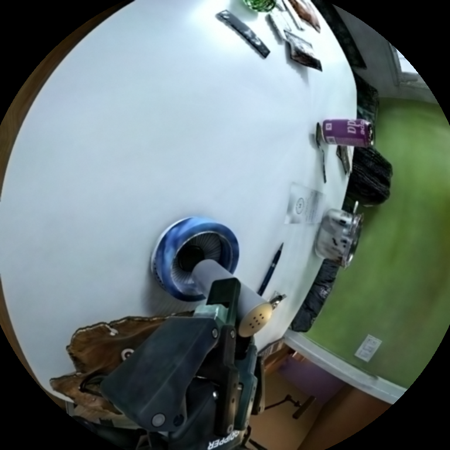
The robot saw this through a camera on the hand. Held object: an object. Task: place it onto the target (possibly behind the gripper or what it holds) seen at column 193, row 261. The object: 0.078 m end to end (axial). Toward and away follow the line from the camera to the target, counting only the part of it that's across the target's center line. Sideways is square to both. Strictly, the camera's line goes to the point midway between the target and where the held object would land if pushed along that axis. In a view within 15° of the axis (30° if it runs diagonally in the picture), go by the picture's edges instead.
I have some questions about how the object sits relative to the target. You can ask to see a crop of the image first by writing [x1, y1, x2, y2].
[170, 220, 300, 350]
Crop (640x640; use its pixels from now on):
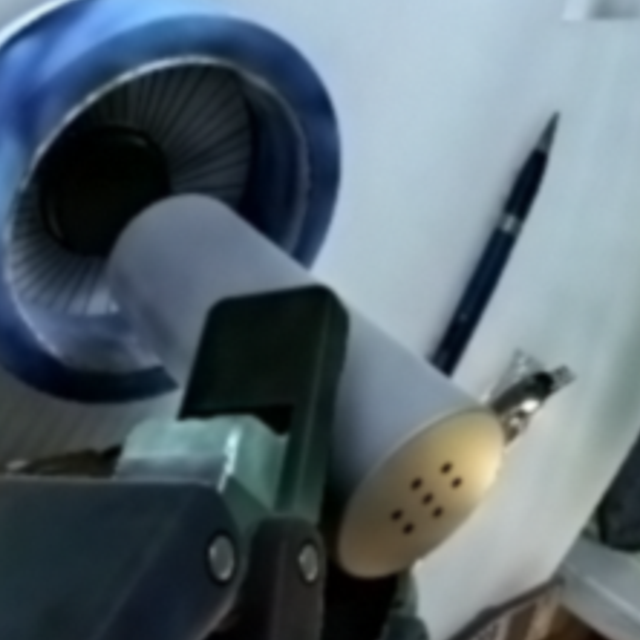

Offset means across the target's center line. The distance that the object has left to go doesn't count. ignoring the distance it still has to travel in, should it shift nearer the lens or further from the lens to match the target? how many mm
nearer the lens, 4.2 mm

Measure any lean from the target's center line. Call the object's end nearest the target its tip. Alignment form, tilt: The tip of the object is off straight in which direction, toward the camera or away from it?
The tip is off straight by 5° away from the camera.

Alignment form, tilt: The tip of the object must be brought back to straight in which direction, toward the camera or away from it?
The tip must be brought back 5° toward the camera.
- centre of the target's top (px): (118, 204)
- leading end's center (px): (177, 263)
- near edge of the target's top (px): (79, 165)
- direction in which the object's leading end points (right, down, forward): [-0.53, -0.22, 0.82]
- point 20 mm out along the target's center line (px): (161, 246)
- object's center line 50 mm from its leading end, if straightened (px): (331, 401)
